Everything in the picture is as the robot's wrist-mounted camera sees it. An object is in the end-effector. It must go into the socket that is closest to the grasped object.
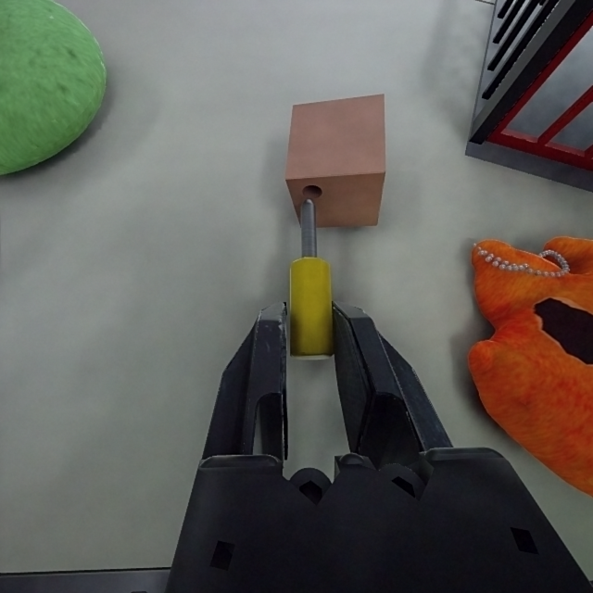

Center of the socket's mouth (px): [312, 192]
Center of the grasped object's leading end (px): [308, 201]
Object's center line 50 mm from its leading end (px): [310, 322]
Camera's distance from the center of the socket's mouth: 11.8 cm
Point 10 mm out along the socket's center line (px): [310, 213]
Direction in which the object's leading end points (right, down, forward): [0.00, -0.95, 0.32]
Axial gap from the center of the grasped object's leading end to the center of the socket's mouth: 0.25 cm
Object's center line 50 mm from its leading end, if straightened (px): [298, 323]
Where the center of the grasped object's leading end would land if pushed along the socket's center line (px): [308, 196]
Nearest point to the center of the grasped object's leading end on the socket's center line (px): [311, 197]

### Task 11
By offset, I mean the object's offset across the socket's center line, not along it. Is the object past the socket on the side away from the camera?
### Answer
Yes

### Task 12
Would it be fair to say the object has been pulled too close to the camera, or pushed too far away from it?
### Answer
pushed

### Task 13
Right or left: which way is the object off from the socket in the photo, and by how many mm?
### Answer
Left, 1.3 mm

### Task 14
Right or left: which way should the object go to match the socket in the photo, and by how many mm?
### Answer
Right, 1.3 mm

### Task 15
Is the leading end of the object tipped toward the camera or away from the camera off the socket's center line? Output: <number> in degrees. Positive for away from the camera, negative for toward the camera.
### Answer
2

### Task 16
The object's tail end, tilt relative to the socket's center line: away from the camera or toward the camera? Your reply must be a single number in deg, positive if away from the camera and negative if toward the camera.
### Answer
-2
